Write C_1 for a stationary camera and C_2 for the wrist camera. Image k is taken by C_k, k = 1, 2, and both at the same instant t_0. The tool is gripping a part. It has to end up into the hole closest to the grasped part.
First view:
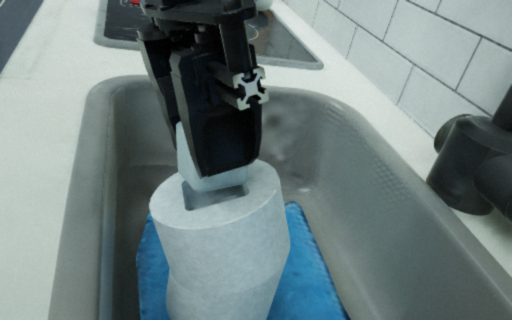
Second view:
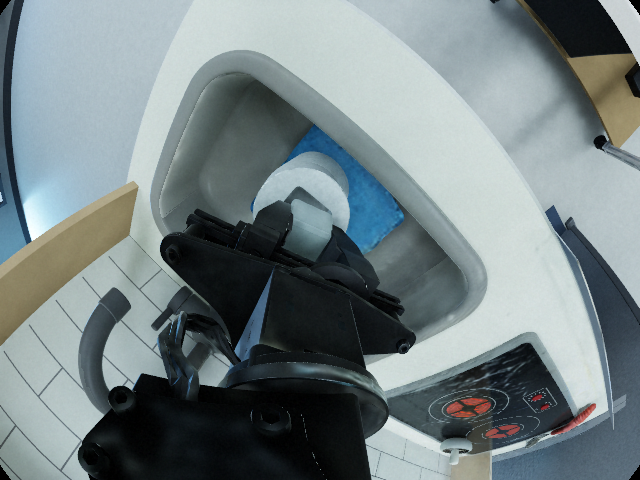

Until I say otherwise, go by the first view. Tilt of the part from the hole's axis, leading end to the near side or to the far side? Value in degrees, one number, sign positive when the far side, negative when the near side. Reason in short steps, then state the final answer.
If it were straight, the part would be seen about 62° from end-on
It's seen about 65° from end-on
Its rear end leans 65 - 62 = 3° to the far side, so its leading end points to the near side
So: -3

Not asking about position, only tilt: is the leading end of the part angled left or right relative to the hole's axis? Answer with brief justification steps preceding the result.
Leading end at [212, 178]
10 mm back along its center line: [212, 157]
If it were straight, that would be at [207, 158]
The difference has a component of 4.9 px right
At about 2.33 px/mm, that's 4.9 / 2.33 = 2.1 mm
Its rear end leans asin(2.1 / 10) = 12° that way, so its leading end points left
So: Left

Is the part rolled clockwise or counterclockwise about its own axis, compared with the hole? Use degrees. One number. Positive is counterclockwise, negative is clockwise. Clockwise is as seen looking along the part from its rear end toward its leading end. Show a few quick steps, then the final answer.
Across its leading end, its midline runs from [186, 183] to [237, 173]
Matched to the hole, that would run from [184, 180] to [239, 176]
So it's rolled about 15° counterclockwise
So: 15

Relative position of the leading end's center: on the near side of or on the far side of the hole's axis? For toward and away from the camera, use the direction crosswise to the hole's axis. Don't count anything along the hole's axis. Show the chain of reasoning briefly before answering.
The first view: leading end at [212, 178], hole at [214, 187]
The second view: leading end at [305, 222], hole at [301, 216]
Let g be the gap along the axis, d the offset away from the first view's camera, and s the offset to the right in the first view
s ≈ 0.4 mm
In the first view it looks 4.0 mm out along the axis: 0.87 g + 0.49 d = 4.0
In the second view it looks 2.5 mm across the axis (right is positive): 0.76 d - 0.65 s = 2.5
Solving: g = 2.6 mm, d = 3.6 mm
So: Far side
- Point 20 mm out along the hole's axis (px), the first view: [203, 146]
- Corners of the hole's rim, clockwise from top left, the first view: [180, 181], [238, 166], [251, 194], [185, 212]
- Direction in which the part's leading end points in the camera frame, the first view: [-0.03, 0.92, 0.38]
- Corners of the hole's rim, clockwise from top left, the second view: [298, 184], [334, 214], [304, 246], [268, 219]
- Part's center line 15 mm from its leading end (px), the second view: [302, 236]
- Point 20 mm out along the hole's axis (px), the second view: [301, 228]
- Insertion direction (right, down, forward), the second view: [-0.06, -0.39, 0.92]
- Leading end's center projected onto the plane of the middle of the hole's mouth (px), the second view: [305, 220]
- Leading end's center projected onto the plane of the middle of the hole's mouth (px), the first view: [213, 183]

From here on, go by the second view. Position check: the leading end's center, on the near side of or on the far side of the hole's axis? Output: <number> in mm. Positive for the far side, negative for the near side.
2.6
